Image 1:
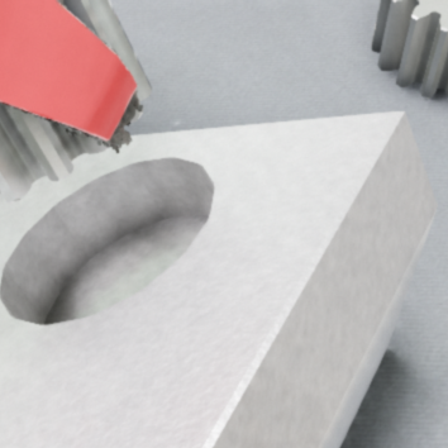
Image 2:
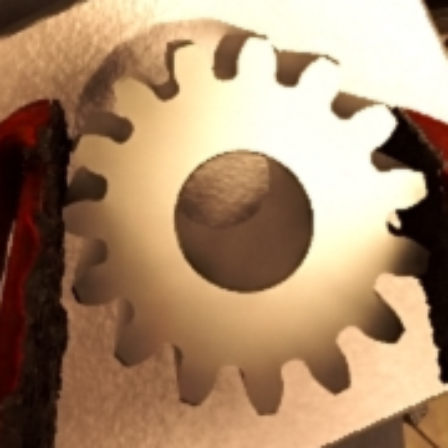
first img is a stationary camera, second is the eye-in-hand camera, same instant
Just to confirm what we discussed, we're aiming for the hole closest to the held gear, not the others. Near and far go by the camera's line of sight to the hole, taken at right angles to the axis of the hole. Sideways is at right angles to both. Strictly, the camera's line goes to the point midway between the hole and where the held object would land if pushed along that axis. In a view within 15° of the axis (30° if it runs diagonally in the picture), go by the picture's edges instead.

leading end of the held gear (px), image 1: [41, 141]
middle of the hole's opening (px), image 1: [103, 234]
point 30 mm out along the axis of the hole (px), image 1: [14, 101]
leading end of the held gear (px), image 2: [217, 175]
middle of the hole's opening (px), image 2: [196, 143]
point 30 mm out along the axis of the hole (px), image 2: [225, 191]
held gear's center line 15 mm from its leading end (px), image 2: [231, 199]
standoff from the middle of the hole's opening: 21.9 mm
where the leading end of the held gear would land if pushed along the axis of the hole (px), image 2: [198, 143]
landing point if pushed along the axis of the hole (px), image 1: [104, 235]
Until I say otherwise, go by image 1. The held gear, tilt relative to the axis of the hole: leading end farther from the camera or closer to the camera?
closer
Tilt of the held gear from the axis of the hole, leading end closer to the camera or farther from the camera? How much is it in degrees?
3 deg closer
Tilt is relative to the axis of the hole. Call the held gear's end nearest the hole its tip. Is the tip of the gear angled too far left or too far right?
Too far left
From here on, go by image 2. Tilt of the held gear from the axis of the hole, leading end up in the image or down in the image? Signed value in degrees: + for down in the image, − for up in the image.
4
